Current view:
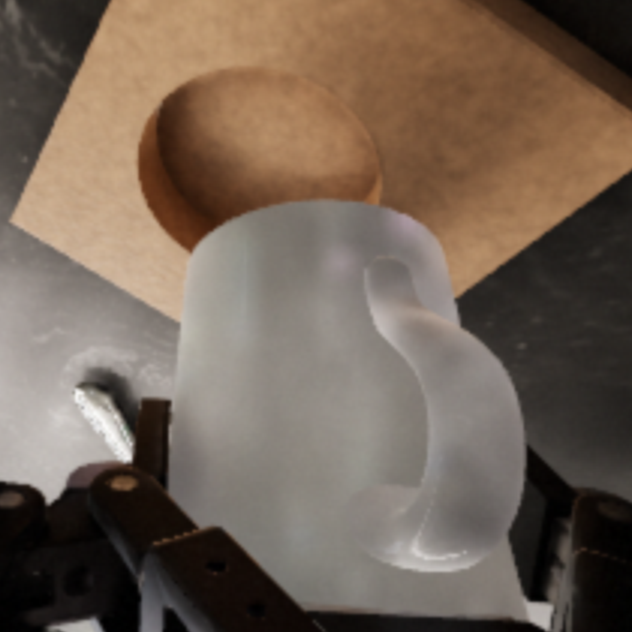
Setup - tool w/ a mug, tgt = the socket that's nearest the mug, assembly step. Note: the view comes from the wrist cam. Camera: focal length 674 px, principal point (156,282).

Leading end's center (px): (310,268)
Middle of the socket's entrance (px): (252,183)
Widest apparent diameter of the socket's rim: 247 px
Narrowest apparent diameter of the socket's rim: 206 px
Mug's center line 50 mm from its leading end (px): (320,461)
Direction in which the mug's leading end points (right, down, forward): [0.06, -0.87, 0.48]
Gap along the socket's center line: 27.7 mm
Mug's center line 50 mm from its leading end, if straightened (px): (278,421)
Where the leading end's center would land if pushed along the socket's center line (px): (322,207)

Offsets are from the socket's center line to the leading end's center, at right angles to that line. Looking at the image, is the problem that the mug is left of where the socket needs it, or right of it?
It's right of it.

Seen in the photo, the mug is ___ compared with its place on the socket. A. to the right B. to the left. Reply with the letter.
A

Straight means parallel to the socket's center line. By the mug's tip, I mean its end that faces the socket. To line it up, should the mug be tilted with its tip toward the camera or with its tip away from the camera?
Tilt it 18° with its tip away from the camera.

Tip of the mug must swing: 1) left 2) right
2
